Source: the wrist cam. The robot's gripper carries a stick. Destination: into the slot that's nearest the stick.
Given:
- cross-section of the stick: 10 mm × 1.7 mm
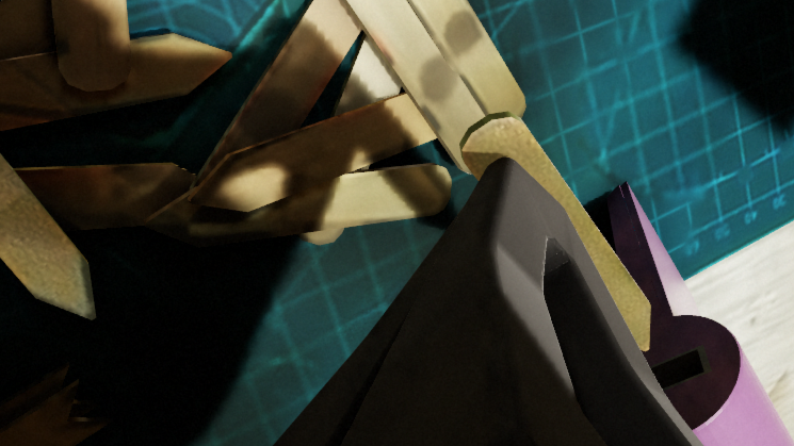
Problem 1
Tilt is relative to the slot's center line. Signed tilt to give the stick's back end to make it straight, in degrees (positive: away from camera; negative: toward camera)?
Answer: +7°
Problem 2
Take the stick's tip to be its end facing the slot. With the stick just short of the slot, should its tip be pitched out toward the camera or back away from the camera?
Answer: Out toward the camera
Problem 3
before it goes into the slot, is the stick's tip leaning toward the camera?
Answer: no
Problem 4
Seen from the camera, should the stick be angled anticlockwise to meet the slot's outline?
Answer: No
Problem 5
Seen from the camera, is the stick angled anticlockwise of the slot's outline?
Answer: Yes
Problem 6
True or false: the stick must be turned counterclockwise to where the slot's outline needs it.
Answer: False
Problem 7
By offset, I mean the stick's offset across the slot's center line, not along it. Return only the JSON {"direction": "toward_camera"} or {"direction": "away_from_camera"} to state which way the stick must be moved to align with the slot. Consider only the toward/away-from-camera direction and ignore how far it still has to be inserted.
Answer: {"direction": "away_from_camera"}
